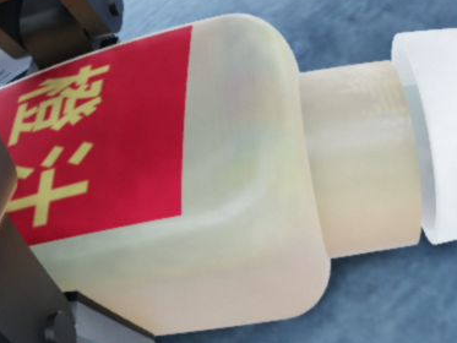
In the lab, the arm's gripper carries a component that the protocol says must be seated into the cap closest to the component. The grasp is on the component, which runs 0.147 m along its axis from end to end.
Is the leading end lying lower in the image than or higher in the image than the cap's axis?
lower
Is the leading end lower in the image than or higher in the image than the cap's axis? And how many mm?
lower, 2.1 mm
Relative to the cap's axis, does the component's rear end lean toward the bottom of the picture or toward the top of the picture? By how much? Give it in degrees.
up, 1°
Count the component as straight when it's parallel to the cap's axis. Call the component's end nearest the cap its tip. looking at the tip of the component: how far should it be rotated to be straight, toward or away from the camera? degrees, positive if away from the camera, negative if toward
-2°
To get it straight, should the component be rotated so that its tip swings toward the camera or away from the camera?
Toward the camera
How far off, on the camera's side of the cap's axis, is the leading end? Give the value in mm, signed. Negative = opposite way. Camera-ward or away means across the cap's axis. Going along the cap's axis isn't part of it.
-1.6
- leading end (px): (399, 152)
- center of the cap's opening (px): (412, 139)
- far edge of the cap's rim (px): (402, 142)
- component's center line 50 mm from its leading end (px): (147, 197)
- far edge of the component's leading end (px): (388, 153)
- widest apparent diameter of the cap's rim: 192 px
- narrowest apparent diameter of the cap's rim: 28 px
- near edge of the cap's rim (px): (429, 135)
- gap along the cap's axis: 2.7 mm
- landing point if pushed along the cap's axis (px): (413, 150)
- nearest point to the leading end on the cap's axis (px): (398, 141)
